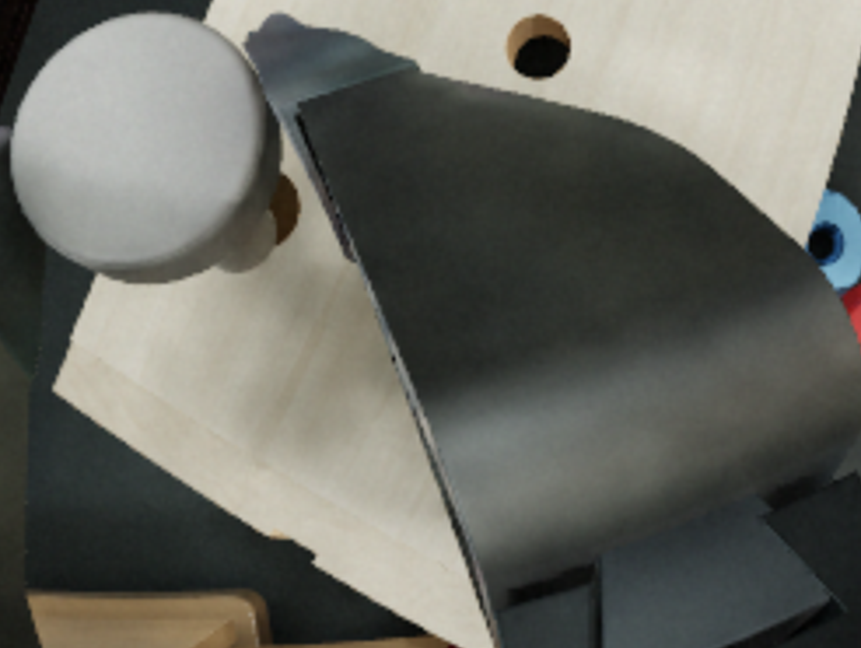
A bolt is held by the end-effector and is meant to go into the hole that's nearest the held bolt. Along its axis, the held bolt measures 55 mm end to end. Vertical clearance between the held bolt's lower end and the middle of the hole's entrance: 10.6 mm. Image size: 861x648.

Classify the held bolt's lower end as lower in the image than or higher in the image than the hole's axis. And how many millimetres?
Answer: 5.8 mm lower
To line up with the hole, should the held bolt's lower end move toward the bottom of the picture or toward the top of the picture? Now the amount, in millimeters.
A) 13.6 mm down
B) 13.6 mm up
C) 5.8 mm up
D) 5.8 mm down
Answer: C
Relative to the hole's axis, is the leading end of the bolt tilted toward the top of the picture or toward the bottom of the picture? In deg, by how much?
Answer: 11 degrees down
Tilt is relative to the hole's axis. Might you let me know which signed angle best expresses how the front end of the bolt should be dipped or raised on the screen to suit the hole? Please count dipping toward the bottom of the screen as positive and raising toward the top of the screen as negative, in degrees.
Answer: -11°
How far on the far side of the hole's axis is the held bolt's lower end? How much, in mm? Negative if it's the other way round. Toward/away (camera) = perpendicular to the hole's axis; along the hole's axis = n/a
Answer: -1.6
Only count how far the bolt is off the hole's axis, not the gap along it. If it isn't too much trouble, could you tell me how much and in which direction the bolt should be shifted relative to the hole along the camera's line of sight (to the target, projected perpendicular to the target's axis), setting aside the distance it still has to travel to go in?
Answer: 1.6 mm away from the camera
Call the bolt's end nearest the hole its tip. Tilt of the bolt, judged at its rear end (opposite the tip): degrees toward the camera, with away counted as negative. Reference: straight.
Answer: 10°
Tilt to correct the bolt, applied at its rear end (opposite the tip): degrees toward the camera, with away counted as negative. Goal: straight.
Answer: -10°
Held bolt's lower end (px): (238, 234)
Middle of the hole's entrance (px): (262, 208)
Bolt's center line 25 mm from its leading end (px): (199, 197)
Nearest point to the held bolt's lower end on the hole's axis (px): (238, 202)
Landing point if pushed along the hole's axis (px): (262, 239)
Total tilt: 14 degrees
